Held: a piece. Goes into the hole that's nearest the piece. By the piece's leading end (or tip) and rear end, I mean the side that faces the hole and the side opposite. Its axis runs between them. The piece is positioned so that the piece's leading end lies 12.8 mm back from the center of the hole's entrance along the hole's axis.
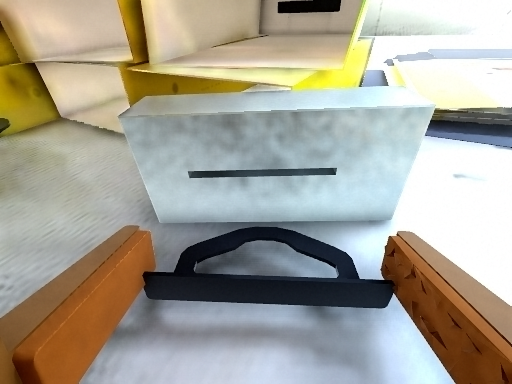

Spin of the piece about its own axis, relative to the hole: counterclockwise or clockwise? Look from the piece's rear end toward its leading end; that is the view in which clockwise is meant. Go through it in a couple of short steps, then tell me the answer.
Across its leading end, its midline runs from (239, 227) to (292, 229)
Matched to the hole, that would run from (239, 228) to (292, 228)
So it's rolled about 2° clockwise
Final answer: clockwise
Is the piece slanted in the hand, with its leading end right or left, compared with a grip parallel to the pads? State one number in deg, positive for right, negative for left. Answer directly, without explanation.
0
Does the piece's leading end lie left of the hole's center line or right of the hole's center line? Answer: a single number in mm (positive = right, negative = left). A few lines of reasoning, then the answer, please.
Leading end at (266, 228), hole at (261, 173)
Gap along the axis ≈ 12.8 mm
Pushed straight in, it lands at (266, 204)
Its miss has a component of 5.3 px right
Scale that way ≈ 2.74 px/mm
Offset = 5.3 / 2.74 = 1.9 mm
Final answer: 1.9
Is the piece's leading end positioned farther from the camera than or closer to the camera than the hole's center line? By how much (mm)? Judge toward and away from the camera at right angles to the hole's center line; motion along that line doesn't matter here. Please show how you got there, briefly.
Leading end at (266, 228), hole at (261, 173)
Gap along the axis ≈ 12.8 mm
Pushed straight in, it lands at (266, 204)
Its miss has a component of 31.0 px farther from the camera
Scale that way ≈ 2.21 px/mm
Offset = 31.0 / 2.21 = 14.0 mm
Final answer: 14.0 mm farther
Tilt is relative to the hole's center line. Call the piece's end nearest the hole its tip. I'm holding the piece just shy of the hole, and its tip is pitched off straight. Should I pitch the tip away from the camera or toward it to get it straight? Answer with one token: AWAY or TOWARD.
TOWARD
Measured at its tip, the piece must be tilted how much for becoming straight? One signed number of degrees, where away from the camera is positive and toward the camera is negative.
-5°
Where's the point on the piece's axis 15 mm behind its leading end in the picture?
(265, 262)
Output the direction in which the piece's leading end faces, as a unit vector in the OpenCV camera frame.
[0.05, -0.53, 0.85]
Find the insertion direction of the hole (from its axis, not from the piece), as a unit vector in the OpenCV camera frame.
[0.03, -0.60, 0.80]
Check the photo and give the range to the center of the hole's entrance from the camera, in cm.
8.5 cm
